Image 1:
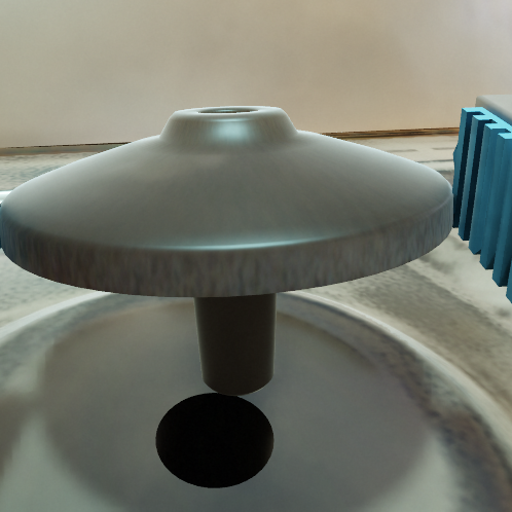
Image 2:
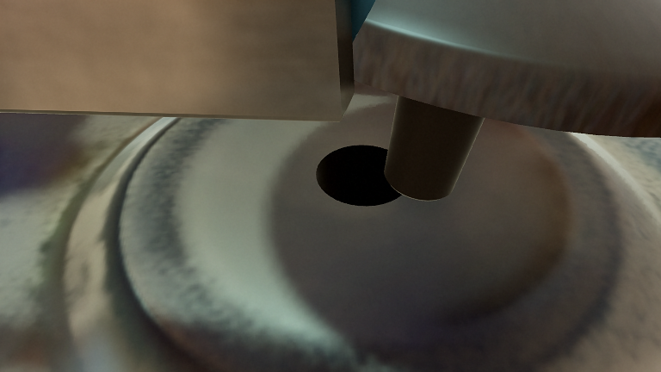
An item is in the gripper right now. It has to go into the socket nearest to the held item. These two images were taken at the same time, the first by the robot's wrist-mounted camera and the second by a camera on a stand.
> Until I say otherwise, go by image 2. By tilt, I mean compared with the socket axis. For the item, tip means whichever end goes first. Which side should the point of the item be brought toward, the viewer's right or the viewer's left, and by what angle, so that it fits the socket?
The viewer's right, 7.7°

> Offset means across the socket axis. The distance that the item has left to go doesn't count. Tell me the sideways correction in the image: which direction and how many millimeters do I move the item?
Left, 11.7 mm

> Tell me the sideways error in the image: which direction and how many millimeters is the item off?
Right, 11.7 mm

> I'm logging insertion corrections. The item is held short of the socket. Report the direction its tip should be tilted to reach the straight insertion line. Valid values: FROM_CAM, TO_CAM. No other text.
FROM_CAM

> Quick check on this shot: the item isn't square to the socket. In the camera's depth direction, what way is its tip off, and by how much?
Toward the camera, 5.7°

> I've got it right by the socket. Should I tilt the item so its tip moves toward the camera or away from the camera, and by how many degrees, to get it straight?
Tip away from the camera, 5.7°

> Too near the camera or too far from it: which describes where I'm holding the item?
Too near the camera.

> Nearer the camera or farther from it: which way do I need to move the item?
Farther from it.
